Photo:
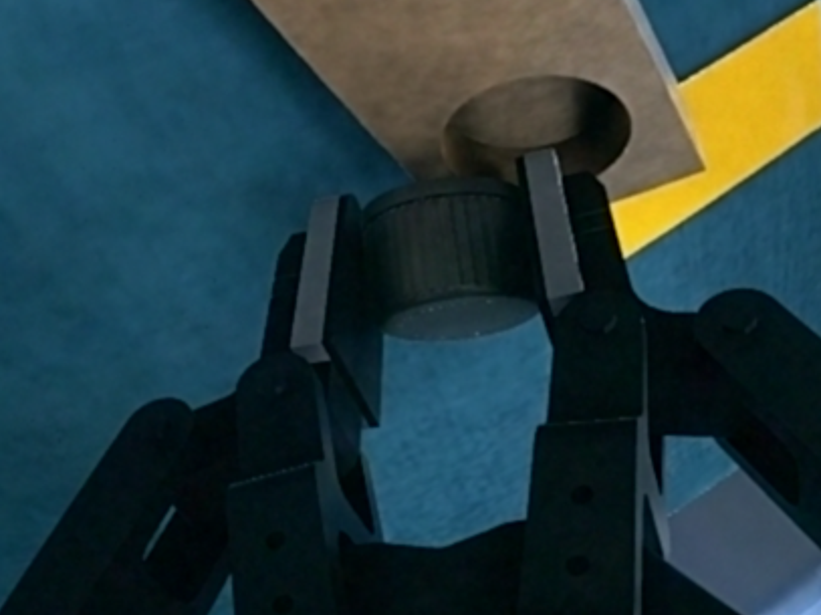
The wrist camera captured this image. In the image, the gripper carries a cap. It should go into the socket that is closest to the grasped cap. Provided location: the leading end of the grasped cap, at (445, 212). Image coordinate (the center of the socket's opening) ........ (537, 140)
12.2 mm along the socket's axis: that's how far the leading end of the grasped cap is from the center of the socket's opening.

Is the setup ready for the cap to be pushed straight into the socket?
No. Tilt the cap's rear end 11° to the near side, pivoting on its leading end. Move the cap 17.9 mm right. Then slide it straight in.
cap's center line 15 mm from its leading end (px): (457, 293)
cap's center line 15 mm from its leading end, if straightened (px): (452, 287)
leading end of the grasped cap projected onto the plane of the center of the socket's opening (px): (440, 156)
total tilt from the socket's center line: 11°
